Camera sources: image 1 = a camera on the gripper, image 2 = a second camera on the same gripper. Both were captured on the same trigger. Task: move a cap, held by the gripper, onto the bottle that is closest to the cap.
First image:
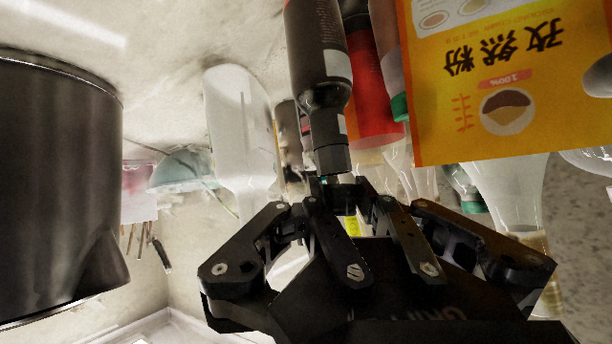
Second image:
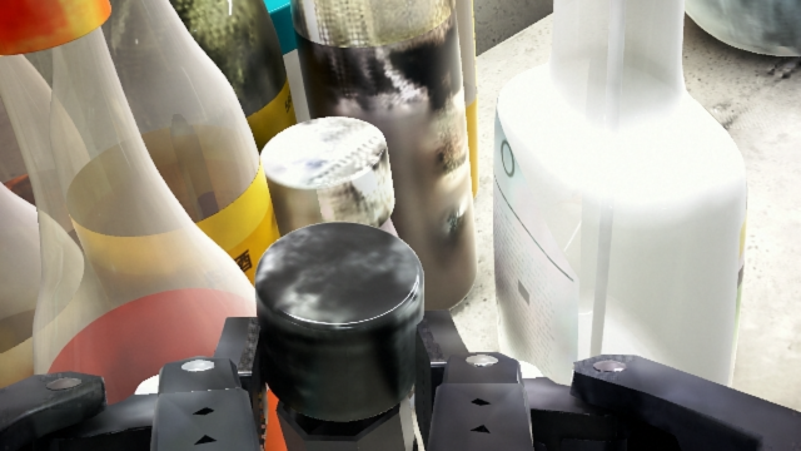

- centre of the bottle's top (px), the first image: [334, 173]
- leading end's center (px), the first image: [334, 184]
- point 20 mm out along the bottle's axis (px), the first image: [338, 198]
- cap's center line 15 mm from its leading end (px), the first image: [335, 203]
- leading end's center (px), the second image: [341, 360]
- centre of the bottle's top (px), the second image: [341, 391]
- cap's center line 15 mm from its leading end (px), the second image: [339, 306]
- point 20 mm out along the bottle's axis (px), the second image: [326, 324]
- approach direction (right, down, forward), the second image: [0.11, 0.79, 0.61]
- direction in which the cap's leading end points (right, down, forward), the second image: [-0.01, 0.80, 0.60]
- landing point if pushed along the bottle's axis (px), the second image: [347, 388]
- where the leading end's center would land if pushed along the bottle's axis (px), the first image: [332, 174]
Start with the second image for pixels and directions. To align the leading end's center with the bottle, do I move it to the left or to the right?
left
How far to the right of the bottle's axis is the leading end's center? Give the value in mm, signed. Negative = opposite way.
1.5
